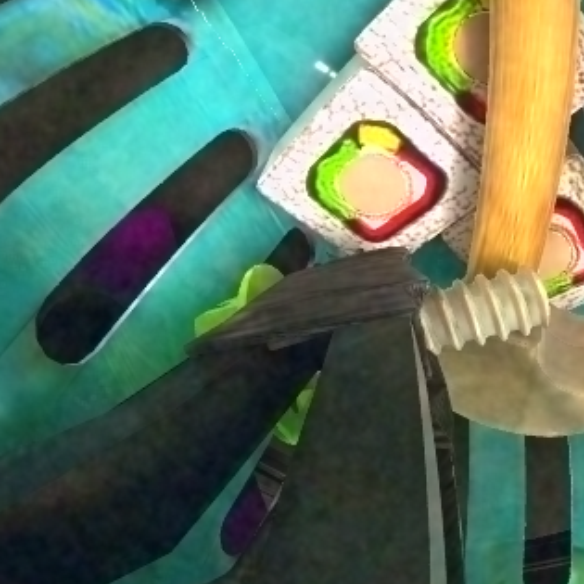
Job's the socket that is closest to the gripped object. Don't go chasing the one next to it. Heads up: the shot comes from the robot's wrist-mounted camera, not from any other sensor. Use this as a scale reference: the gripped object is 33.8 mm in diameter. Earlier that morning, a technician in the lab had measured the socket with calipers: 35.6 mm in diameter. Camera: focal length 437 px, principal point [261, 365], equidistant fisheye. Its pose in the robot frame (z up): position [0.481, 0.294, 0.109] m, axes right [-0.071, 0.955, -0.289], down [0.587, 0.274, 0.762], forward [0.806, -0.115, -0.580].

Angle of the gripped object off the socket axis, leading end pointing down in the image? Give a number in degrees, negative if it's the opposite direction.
+5
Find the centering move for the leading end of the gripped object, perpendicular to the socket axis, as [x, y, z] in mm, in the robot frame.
[-4.1, -2.8, -4.2]
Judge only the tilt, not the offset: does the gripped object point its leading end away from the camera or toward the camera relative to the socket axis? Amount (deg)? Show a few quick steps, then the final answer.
If it were straight, the gripped object would be seen about 53° from end-on
It's seen about 62° from end-on
Its back end leans 62 - 53 = 9° away from the camera, so its leading end points toward the camera
Answer: toward, 9 degrees
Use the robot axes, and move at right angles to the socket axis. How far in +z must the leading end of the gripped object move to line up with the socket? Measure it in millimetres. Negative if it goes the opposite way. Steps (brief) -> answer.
Move down in the image ≈ -6.5 mm, along [0.61, 0.41, 0.68]
Move away from the camera ≈ -0.3 mm, along [0.57, 0.38, -0.73]
z: -6.5 × 0.68 + -0.3 × -0.73 = -4.2 mm
Answer: -4.2
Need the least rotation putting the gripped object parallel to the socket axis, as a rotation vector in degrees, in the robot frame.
[8, 5, 3]
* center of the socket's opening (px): [95, 357]
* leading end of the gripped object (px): [230, 365]
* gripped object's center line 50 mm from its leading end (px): [492, 307]
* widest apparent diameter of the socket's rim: 135 px
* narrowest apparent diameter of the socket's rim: 108 px
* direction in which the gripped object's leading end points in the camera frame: [-0.89, 0.19, 0.41]
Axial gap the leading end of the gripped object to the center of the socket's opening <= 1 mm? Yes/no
no
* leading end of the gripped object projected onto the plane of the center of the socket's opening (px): [99, 381]
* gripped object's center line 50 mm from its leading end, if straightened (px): [499, 332]
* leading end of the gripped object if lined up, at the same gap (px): [224, 332]
